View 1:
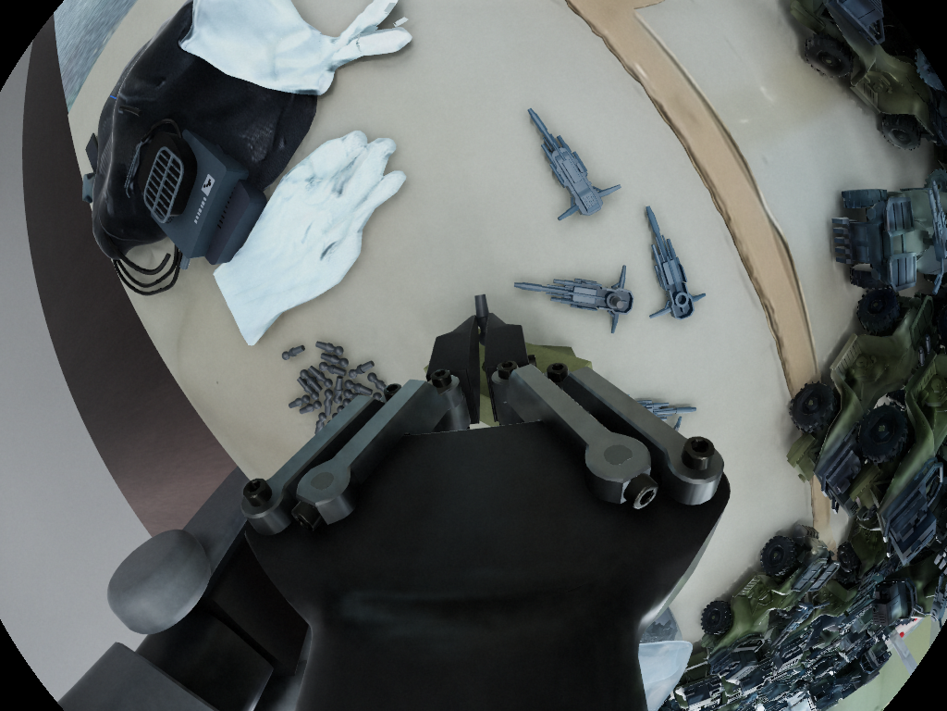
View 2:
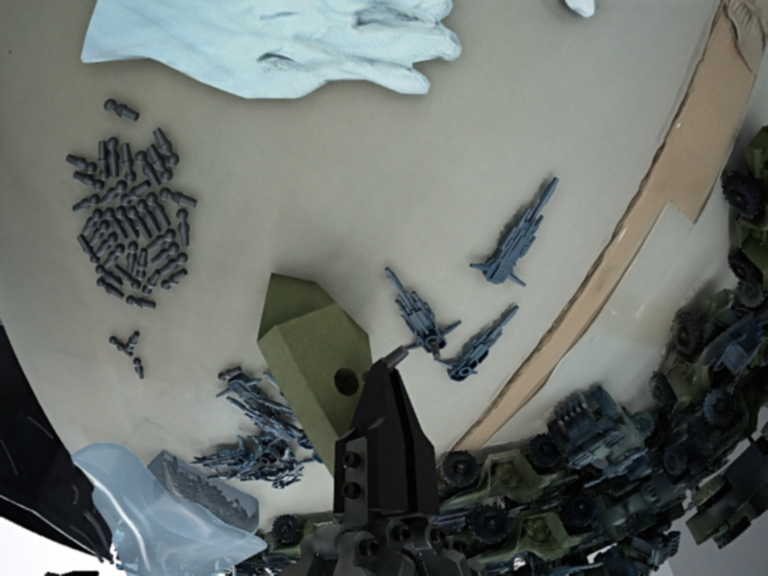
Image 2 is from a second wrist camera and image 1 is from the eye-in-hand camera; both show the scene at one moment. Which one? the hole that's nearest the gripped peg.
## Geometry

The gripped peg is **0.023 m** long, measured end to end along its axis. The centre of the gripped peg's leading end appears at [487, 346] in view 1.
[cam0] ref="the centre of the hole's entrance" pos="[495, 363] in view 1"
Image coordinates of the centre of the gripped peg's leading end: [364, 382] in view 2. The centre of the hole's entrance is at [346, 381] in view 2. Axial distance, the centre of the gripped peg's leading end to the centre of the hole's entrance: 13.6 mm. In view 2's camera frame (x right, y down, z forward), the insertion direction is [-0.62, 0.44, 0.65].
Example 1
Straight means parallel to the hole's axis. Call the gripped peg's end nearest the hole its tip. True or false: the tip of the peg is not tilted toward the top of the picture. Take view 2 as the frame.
True
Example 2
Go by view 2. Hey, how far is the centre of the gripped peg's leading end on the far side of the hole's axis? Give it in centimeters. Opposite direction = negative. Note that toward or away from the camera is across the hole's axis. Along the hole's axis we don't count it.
-0.23
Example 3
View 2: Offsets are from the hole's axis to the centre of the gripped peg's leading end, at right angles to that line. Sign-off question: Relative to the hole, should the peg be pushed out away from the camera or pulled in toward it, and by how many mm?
Out away from the camera, 2.3 mm
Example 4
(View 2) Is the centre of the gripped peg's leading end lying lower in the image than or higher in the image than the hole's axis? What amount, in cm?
0.34 cm lower
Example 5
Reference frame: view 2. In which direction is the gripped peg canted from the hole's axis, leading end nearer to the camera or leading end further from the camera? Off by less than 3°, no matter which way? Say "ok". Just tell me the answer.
nearer
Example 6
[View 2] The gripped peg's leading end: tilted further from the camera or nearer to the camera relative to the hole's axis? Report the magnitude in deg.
22° nearer
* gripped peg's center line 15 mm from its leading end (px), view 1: [482, 312]
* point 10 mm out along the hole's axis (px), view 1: [488, 347]
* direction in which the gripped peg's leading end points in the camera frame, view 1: [0.15, 0.96, 0.22]
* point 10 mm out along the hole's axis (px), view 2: [359, 376]
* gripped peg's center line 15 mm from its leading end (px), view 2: [390, 361]
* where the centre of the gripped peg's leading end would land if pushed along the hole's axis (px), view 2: [346, 390]
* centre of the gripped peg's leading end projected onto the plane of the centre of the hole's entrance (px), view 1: [496, 368]
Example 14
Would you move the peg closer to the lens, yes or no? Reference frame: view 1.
No
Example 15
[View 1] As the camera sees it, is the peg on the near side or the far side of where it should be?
the near side
